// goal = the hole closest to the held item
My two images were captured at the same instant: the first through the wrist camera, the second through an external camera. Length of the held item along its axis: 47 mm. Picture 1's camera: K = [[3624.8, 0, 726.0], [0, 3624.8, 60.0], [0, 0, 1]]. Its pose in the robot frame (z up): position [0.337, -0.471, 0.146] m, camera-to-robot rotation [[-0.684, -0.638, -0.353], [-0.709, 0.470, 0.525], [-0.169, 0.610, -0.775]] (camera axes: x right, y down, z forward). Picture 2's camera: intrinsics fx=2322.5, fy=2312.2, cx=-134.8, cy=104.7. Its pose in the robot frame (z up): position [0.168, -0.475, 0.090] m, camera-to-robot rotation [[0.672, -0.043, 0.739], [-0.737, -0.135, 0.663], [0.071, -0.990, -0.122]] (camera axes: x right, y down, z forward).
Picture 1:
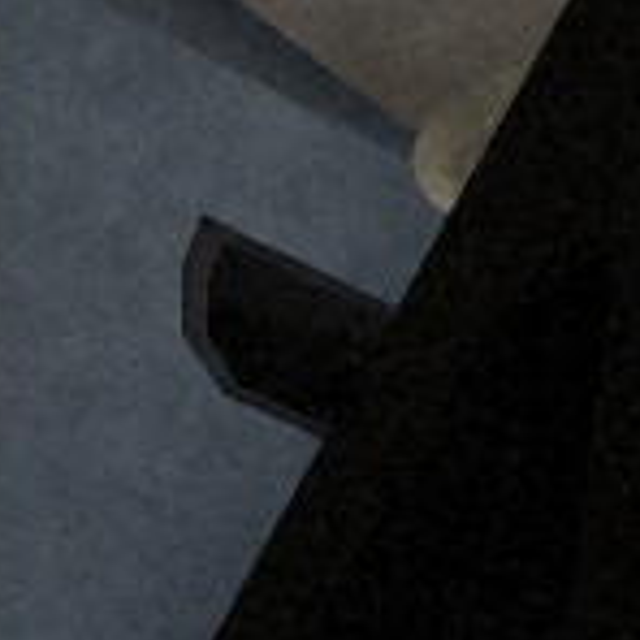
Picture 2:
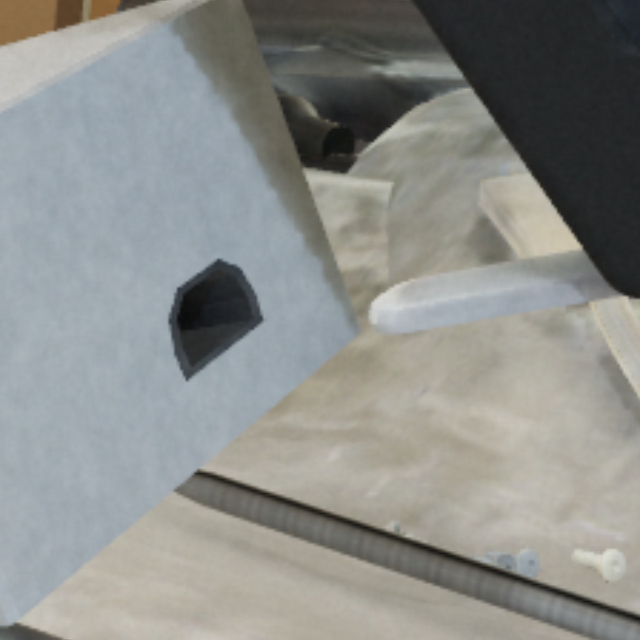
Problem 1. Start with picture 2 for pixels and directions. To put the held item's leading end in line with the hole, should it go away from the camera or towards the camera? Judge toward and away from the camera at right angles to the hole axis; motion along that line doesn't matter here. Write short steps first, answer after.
Picture 2: leading end at (370,309), hole at (212,312)
Picture 1: leading end at (460,210), hole at (311,350)
Let g be the gap along the axis, d the offset away from picture 2's camera, and s the offset downward in picture 2
s ≈ 1.6 mm
In picture 2 it looks 9.9 mm out along the axis: 0.82 g + 0.57 d = 9.9
In picture 1 it looks 5.9 mm out along the axis: 0.55 g - 0.48 d + 0.68 s = 5.9
Solving: g = 10.6 mm, d = 2.1 mm
Final answer: Towards
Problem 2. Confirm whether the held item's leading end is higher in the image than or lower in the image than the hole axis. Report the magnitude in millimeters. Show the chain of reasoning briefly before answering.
Leading end at (370,309), hole at (212,312)
Gap along the axis ≈ 10.6 mm
Pushed straight in, it lands at (234,331)
Its miss has a component of 23.3 px down in the image
Scale that way ≈ 15.01 px/mm
Offset = 23.3 / 15.01 = 1.6 mm
Final answer: 1.6 mm lower
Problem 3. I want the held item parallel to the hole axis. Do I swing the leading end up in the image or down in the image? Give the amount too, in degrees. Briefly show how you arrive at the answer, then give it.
Leading end at (370,309)
10 mm back along its center line: (518,283)
If it were straight, that would be at (511,286)
The difference has a component of 1.7 px up in the image
At about 16.34 px/mm, that's 1.7 / 16.34 = 0.1 mm
Its rear end leans asin(0.1 / 10) = 1° that way, so its leading end points down in the image
Final answer: 1 degree up
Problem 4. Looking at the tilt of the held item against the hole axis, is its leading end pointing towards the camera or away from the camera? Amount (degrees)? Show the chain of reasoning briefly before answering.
If it were straight, the held item would be seen about 59° from end-on
It's seen about 65° from end-on
Its rear end leans 65 - 59 = 6° away from the camera, so its leading end points towards the camera
Final answer: 6 degrees towards
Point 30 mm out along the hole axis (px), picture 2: (635,238)
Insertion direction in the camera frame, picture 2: [-0.72, 0.20, 0.67]
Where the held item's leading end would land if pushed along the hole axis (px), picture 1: (287,275)
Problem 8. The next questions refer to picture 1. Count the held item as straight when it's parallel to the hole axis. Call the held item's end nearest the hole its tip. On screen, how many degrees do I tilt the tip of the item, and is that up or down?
5°, up
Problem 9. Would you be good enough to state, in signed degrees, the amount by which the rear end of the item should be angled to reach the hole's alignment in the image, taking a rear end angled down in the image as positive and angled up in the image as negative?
+5°
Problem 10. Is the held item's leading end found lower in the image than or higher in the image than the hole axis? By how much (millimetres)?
2.6 mm higher
